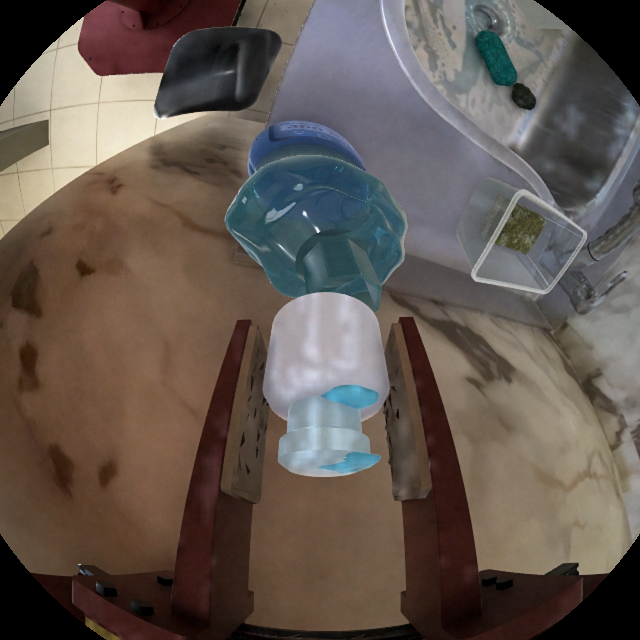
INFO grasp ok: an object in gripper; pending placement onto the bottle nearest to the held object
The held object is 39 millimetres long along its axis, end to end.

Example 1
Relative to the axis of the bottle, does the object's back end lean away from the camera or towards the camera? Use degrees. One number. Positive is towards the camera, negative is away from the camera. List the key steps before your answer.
If it were straight, the object would be seen about 52° from end-on
It's seen about 47° from end-on
Its back end leans 52 - 47 = 5° towards the camera, so its leading end points away from the camera
So: 5
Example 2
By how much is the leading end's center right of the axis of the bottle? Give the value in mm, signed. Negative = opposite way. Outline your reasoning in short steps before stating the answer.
Leading end at [325, 334], bottle at [345, 303]
Gap along the axis ≈ 12.0 mm
Pushed straight on, it lands at [320, 305]
Its miss has a component of 24.8 px left
Scale that way ≈ 3.12 px/mm
Offset = 24.8 / 3.12 = 7.9 mm
So: -7.9
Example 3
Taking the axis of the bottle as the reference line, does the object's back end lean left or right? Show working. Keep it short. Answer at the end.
Leading end at [325, 334]
30 mm back along its center line: [326, 433]
If it were straight, that would be at [344, 435]
The difference has a component of 15.6 px left
At about 4.43 px/mm, that's 15.6 / 4.43 = 3.5 mm
Its back end leans asin(3.5 / 30) = 7° that way, so its leading end points right
So: Left
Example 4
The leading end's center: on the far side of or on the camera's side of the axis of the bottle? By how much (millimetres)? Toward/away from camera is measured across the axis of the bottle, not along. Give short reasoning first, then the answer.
Leading end at [325, 334], bottle at [345, 303]
Gap along the axis ≈ 12.0 mm
Pushed straight on, it lands at [320, 305]
Its miss has a component of 4.5 px towards the camera
Scale that way ≈ 2.15 px/mm
Offset = 4.5 / 2.15 = 2.1 mm
So: 2.1 mm to the camera's side
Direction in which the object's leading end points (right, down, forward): [0.00, -0.70, 0.72]
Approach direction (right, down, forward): [-0.13, -0.75, 0.65]
